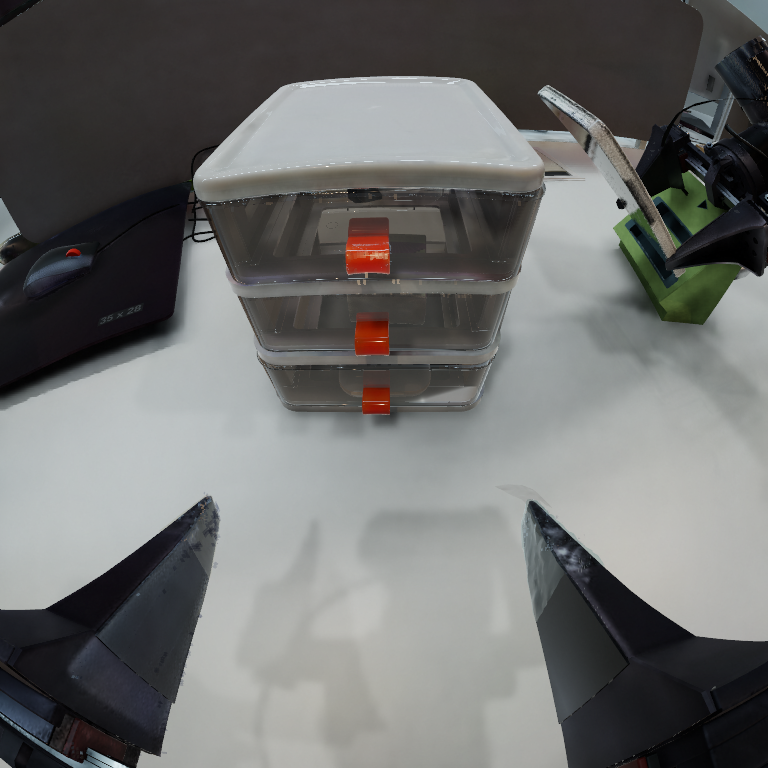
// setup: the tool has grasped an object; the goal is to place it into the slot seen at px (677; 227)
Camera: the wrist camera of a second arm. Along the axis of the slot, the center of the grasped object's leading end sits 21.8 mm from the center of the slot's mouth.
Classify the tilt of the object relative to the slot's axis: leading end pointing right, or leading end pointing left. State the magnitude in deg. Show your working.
Leading end at (659, 246)
50 mm back along its center line: (640, 212)
If it were straight, that would be at (631, 212)
The difference has a component of 7.1 px right
At about 1.18 px/mm, that's 7.1 / 1.18 = 6.0 mm
Its tail end leans asin(6.0 / 50) = 7° that way, so its leading end points left
Answer: left, 7°
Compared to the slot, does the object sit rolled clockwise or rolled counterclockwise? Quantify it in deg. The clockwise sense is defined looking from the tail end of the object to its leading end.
counterclockwise, 2°
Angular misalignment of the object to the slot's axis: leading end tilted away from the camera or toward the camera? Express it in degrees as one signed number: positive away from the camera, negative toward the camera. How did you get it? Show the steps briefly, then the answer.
Leading end at (659, 246)
50 mm back along its center line: (640, 212)
If it were straight, that would be at (631, 212)
The difference has a component of 4.8 px toward the camera
At about 0.87 px/mm, that's 4.8 / 0.87 = 5.5 mm
Its tail end leans asin(5.5 / 50) = 6° that way, so its leading end points away from the camera
Answer: 6
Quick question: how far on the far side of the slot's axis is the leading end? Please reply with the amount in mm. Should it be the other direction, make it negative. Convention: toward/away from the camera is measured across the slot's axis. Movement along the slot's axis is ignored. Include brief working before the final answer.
Leading end at (659, 246), slot at (677, 227)
Gap along the axis ≈ 21.8 mm
Pushed straight in, it lands at (669, 259)
Its miss has a component of 21.2 px toward the camera
Scale that way ≈ 0.83 px/mm
Offset = 21.2 / 0.83 = 25.5 mm
Answer: -25.5
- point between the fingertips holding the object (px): (643, 231)
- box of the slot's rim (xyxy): [653, 201, 703, 257]
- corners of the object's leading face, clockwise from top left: (635, 224), (643, 218), (685, 271), (676, 278)
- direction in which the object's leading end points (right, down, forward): [0.79, 0.27, 0.55]
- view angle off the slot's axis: 43°
